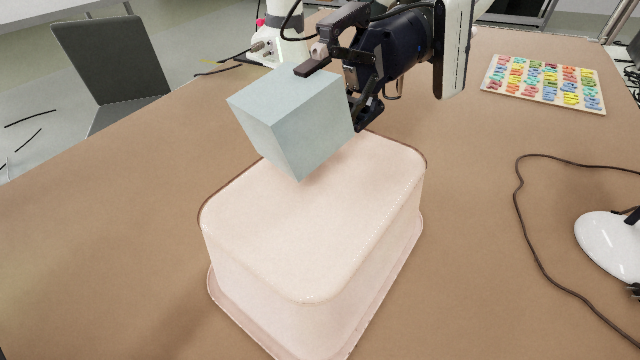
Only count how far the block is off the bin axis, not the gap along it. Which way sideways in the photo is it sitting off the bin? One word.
left

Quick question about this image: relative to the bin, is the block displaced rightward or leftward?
It's displaced leftward.

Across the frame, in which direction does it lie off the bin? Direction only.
left

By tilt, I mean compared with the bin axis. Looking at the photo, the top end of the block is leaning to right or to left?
left

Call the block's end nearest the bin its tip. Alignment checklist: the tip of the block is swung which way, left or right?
right

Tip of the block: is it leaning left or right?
Right.

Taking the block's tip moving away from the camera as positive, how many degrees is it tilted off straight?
3°

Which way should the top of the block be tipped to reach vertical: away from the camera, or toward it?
away

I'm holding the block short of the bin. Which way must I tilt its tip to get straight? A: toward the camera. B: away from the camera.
A

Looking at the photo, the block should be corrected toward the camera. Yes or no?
Yes

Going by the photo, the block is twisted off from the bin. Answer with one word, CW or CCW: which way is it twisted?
CW
